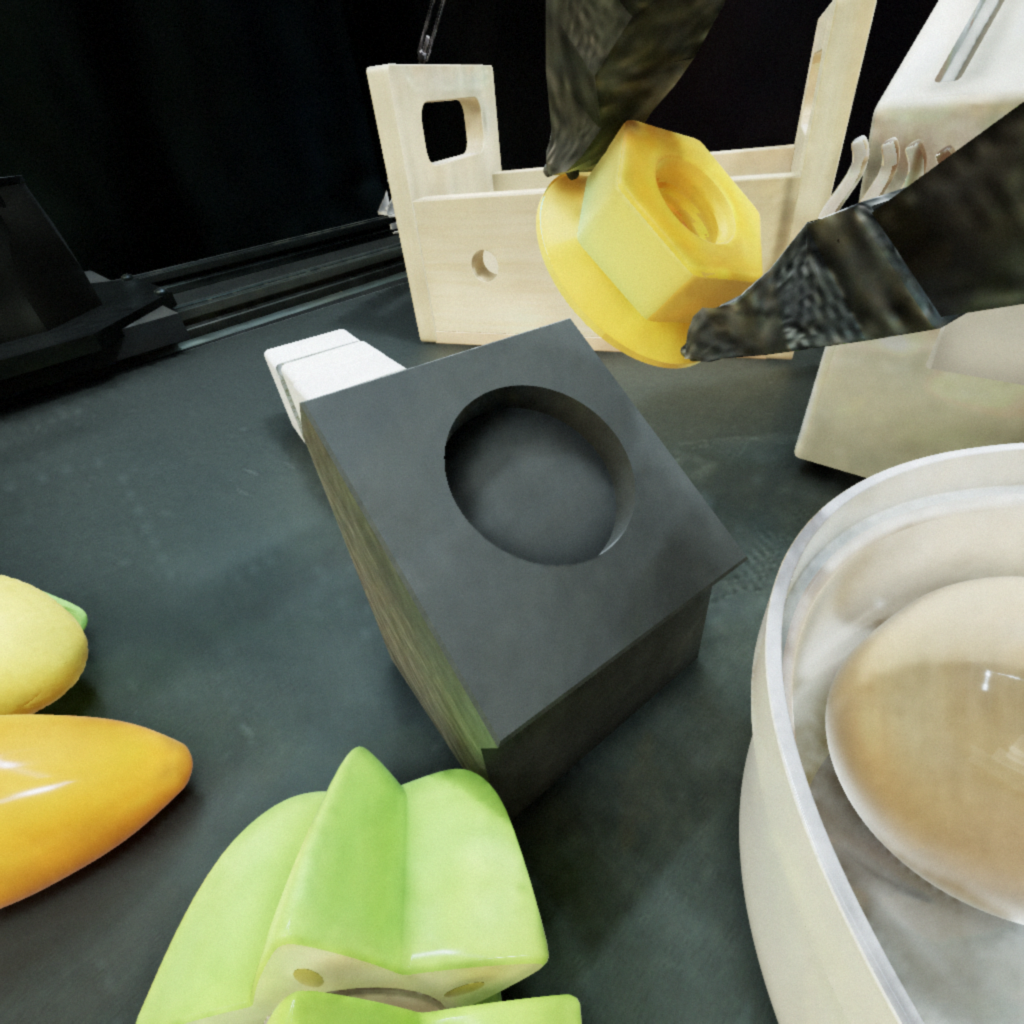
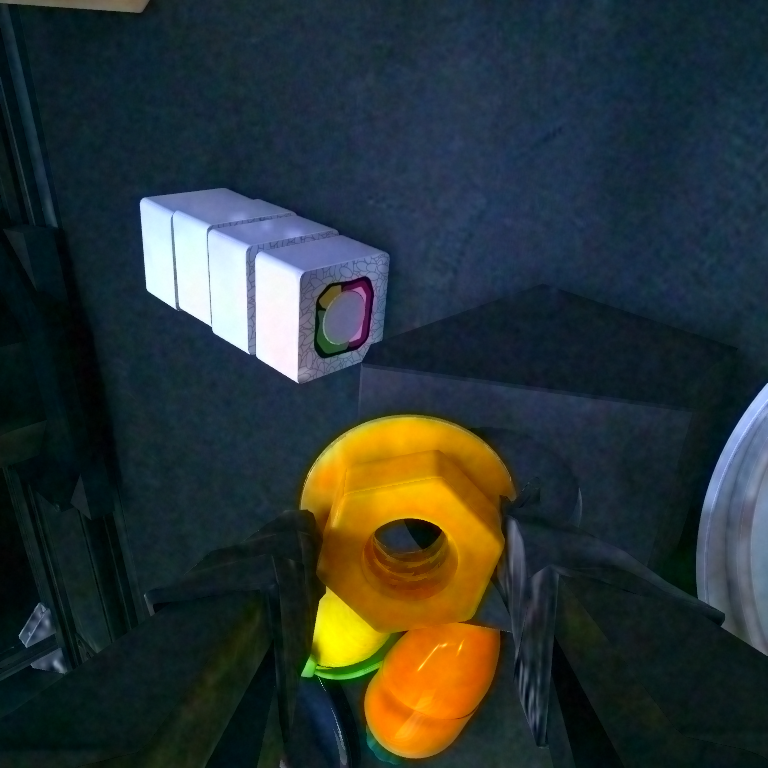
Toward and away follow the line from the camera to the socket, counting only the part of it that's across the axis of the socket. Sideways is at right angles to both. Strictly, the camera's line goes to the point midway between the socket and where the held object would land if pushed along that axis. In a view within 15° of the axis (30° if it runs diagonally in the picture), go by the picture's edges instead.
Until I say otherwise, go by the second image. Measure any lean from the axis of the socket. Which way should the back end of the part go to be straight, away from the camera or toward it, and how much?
Away from the camera, 5.3 degrees.

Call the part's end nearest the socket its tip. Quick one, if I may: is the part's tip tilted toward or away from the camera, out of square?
Away

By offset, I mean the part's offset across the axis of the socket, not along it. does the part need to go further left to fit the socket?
no

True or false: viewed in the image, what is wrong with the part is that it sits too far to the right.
False

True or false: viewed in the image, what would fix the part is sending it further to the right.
True

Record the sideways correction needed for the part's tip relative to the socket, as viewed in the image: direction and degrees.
Right, 8.3°

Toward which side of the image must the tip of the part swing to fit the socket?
Right

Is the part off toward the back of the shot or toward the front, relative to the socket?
Toward the front

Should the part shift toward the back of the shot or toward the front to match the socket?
Toward the back
